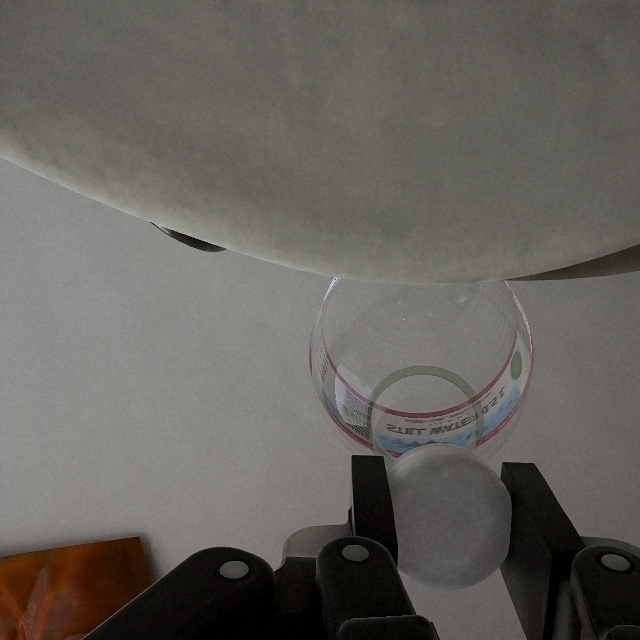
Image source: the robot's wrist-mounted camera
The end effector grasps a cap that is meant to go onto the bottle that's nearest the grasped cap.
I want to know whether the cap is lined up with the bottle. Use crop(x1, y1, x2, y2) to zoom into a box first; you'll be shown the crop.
crop(300, 300, 640, 640)
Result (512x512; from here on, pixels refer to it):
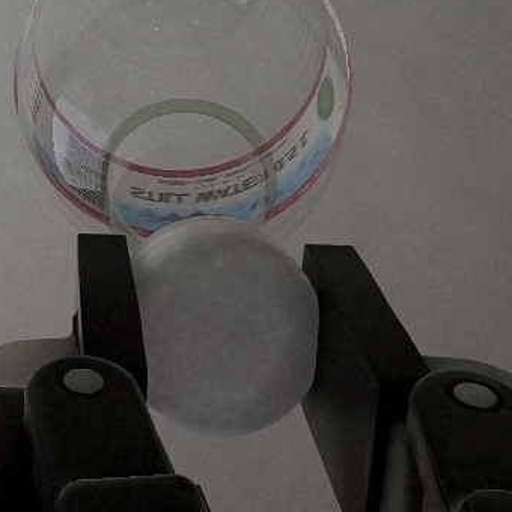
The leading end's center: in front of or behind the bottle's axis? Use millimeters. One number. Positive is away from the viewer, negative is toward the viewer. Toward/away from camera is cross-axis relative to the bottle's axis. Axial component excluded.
12.9
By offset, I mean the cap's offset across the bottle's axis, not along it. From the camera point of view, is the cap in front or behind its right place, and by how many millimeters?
Behind, 12.9 mm
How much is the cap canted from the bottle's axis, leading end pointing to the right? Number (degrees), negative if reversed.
-6
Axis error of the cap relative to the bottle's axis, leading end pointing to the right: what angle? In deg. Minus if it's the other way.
-6
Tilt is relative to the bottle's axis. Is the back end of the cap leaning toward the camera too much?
Yes
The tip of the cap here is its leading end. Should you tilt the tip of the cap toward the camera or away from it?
toward
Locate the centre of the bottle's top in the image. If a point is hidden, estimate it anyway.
(187, 214)
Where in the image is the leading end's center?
(209, 314)
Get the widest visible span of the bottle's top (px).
156 px
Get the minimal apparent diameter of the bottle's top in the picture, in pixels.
142 px
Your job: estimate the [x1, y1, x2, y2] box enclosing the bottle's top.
[109, 141, 265, 284]
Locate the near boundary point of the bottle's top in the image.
(181, 141)
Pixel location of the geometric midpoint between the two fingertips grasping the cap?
(207, 302)
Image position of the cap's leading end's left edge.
(110, 321)
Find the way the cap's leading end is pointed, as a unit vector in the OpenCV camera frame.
[0.02, -0.02, 1.00]
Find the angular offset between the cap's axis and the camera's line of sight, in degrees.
17°
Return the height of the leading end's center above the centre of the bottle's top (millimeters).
5.9 mm
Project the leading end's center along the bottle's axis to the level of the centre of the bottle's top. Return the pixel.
(208, 294)
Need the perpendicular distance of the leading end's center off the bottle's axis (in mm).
13.1 mm
